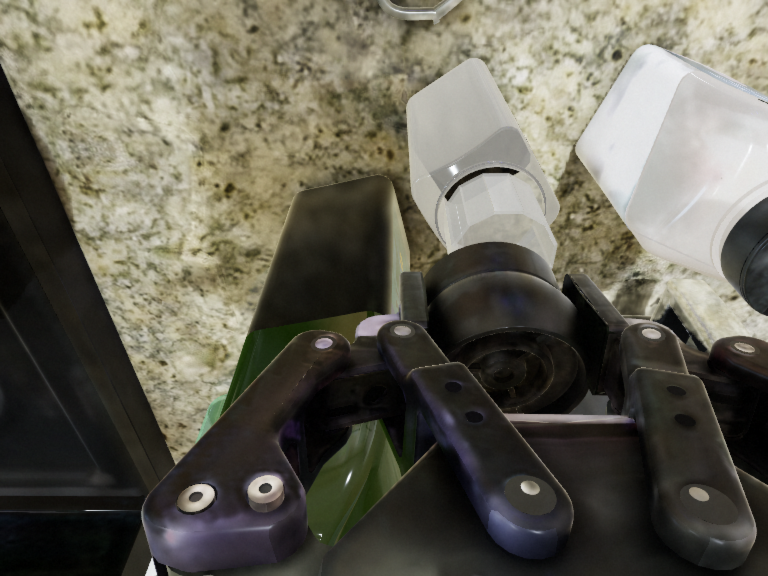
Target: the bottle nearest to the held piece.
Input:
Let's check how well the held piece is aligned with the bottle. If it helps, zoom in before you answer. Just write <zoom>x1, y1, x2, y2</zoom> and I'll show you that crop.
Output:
<zoom>330, 140, 640, 450</zoom>
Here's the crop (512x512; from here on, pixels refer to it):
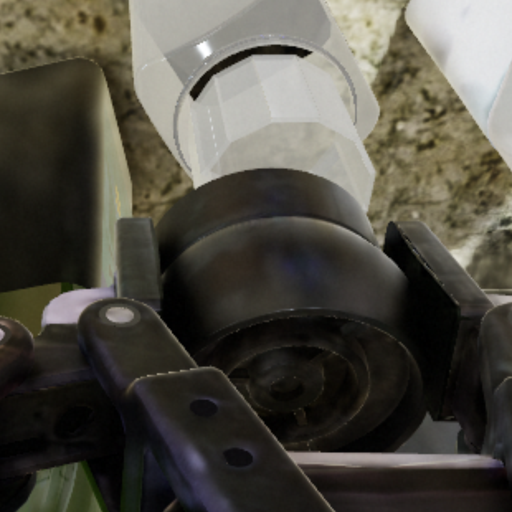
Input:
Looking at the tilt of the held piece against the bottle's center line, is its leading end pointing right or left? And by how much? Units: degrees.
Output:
0°
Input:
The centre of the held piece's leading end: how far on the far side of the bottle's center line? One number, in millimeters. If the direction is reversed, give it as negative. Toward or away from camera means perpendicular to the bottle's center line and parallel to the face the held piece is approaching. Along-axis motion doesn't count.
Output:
-5.3
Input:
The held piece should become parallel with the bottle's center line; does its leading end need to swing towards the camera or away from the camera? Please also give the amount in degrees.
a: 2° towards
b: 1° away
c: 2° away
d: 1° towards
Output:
c
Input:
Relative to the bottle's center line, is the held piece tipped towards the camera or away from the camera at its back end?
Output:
Away
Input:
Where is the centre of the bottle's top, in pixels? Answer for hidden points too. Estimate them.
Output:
[285, 193]
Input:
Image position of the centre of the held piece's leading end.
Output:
[257, 261]
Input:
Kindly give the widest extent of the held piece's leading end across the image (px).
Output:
232 px
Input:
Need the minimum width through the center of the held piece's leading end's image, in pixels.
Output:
172 px
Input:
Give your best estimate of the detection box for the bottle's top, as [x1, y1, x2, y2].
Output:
[198, 115, 374, 260]
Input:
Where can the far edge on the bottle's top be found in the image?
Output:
[301, 258]
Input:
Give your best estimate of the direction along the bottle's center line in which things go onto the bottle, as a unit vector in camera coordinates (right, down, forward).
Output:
[0.02, -0.60, 0.80]
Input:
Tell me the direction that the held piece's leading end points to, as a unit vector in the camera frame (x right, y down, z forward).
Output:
[0.00, -0.63, 0.78]
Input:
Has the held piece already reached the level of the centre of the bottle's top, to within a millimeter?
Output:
No
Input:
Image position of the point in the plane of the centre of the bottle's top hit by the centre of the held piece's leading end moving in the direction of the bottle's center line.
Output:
[239, 185]
